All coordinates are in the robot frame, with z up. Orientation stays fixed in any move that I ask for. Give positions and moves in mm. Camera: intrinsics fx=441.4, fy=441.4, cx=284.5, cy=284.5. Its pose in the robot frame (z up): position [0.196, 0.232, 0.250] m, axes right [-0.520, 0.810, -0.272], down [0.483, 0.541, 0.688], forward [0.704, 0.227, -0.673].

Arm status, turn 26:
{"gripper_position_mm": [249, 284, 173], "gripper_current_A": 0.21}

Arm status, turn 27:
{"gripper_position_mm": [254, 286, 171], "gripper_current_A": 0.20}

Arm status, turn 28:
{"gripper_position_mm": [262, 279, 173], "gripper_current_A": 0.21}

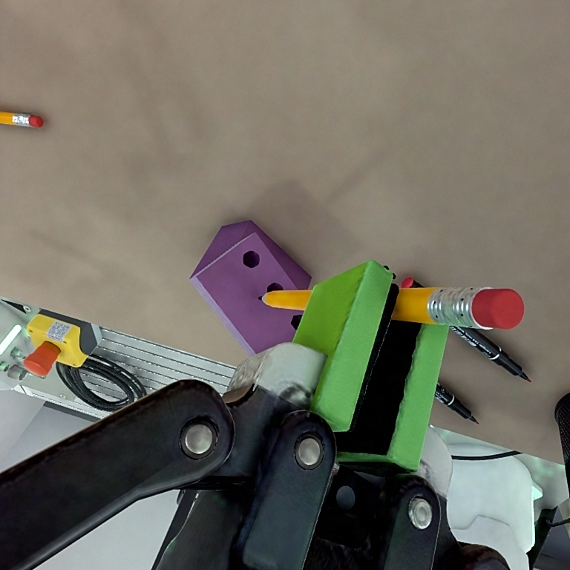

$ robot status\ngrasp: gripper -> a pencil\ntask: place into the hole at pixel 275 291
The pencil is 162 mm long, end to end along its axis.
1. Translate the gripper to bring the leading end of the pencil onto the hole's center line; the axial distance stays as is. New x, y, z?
[258, 284, 167]

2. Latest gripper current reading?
0.21 A

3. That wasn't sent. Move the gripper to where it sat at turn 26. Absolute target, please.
[249, 284, 173]
